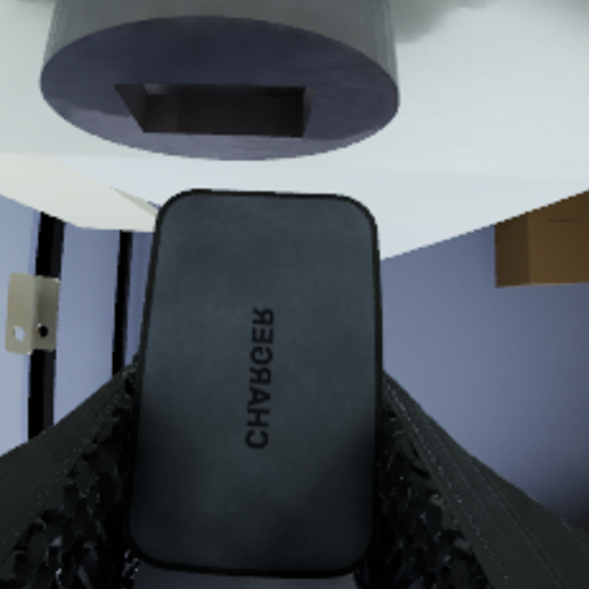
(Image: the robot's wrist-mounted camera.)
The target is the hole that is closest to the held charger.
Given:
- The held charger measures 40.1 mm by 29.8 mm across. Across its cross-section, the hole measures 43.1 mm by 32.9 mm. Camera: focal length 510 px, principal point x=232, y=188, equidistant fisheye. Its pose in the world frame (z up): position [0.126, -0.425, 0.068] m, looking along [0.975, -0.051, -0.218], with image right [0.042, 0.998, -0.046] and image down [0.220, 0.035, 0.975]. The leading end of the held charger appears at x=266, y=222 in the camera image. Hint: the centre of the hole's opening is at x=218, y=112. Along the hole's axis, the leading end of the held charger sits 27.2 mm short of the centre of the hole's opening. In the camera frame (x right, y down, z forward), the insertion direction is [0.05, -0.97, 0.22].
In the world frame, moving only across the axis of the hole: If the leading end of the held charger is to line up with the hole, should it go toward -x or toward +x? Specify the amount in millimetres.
+x, 9.0 mm

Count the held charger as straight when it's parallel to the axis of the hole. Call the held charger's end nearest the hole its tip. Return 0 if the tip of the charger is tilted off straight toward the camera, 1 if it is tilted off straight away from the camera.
1

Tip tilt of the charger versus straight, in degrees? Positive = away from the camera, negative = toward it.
+15°

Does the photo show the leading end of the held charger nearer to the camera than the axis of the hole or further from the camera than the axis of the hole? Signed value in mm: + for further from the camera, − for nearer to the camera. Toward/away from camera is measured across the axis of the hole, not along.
-9.4

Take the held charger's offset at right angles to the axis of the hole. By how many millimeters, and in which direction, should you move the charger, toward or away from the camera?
9.4 mm away from the camera

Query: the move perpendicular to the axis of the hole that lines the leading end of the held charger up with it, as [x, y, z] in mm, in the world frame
[9.0, -11.9, 0.0]

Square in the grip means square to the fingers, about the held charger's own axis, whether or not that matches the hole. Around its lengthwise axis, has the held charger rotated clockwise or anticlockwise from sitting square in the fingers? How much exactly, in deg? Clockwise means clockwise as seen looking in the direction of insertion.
0 degrees

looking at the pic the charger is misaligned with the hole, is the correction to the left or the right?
to the left

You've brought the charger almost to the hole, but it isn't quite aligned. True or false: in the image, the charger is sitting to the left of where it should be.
False

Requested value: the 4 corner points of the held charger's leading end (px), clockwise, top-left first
x=175, y=185, x=360, y=192, x=336, y=251, x=192, y=245

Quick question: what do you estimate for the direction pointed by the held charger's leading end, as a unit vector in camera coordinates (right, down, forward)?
[0.06, -0.88, 0.47]

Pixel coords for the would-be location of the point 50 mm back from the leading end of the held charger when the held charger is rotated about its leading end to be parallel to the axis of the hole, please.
x=255, y=461

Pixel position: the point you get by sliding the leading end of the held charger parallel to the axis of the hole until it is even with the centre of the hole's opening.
x=269, y=99
